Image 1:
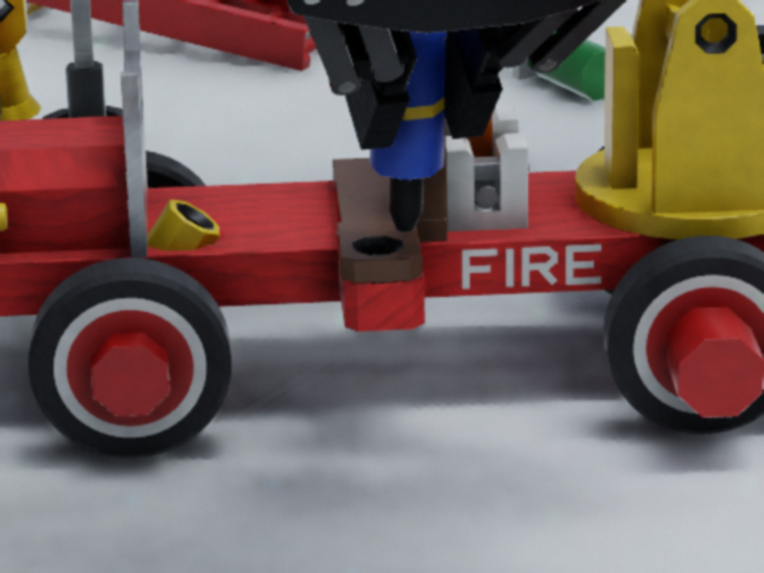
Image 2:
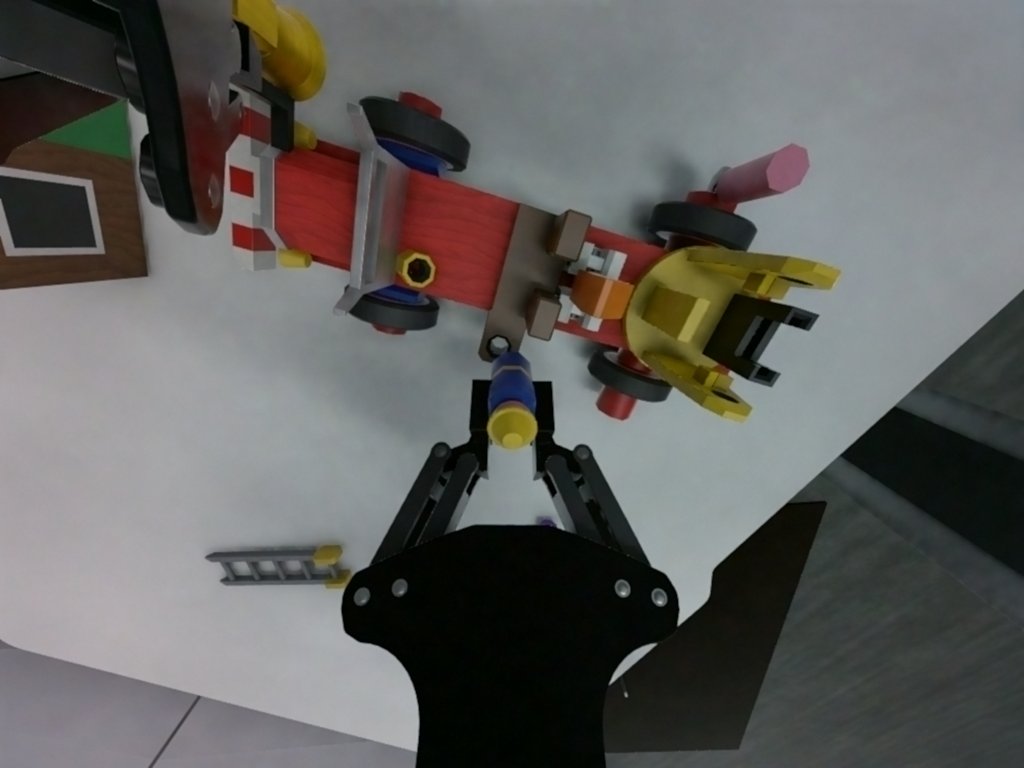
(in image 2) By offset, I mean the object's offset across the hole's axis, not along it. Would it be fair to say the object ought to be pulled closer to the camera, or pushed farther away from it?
pulled
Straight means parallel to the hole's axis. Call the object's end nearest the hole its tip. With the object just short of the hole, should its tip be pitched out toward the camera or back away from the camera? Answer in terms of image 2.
Back away from the camera
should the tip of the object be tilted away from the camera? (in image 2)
yes
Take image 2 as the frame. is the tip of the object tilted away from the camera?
no
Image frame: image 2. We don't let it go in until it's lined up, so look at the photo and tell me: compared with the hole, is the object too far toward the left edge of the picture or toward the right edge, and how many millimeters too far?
Toward the right edge, 6.3 mm
